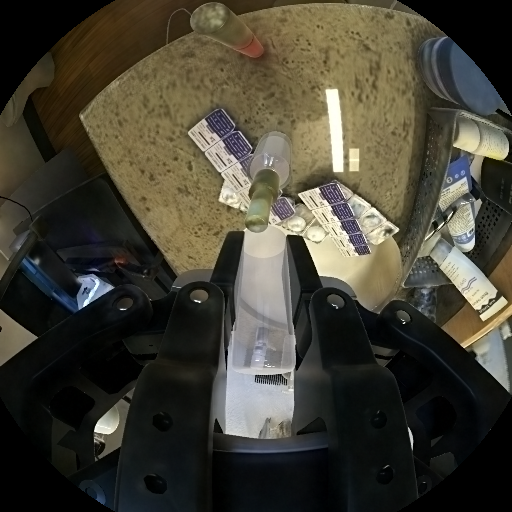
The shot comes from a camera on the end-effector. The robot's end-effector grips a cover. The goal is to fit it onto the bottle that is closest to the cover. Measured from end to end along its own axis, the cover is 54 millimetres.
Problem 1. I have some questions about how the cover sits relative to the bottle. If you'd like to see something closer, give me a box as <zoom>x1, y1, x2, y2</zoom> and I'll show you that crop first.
<zoom>200, 190, 350, 340</zoom>
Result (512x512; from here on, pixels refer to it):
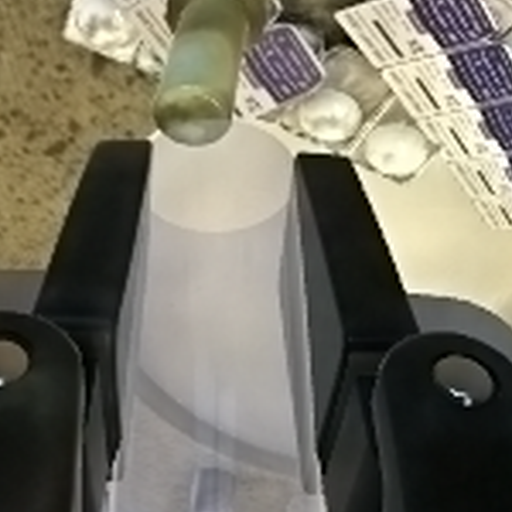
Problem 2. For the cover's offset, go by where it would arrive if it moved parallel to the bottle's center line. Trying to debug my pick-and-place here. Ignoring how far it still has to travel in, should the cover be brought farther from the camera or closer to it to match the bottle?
Farther
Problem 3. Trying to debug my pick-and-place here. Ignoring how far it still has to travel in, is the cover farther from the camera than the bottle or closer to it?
Closer
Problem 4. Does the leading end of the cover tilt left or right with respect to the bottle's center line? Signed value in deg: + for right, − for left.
-8
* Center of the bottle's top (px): [190, 120]
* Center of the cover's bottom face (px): [215, 179]
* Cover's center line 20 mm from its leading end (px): [216, 307]
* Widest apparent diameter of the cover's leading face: 162 px
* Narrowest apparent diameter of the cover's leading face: 112 px
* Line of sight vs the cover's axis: 45°
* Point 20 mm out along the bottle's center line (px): [165, 220]
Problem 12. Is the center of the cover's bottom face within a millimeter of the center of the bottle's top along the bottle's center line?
No
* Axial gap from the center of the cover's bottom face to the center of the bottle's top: 14.0 mm
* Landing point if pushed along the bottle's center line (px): [229, 112]
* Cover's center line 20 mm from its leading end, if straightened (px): [190, 305]
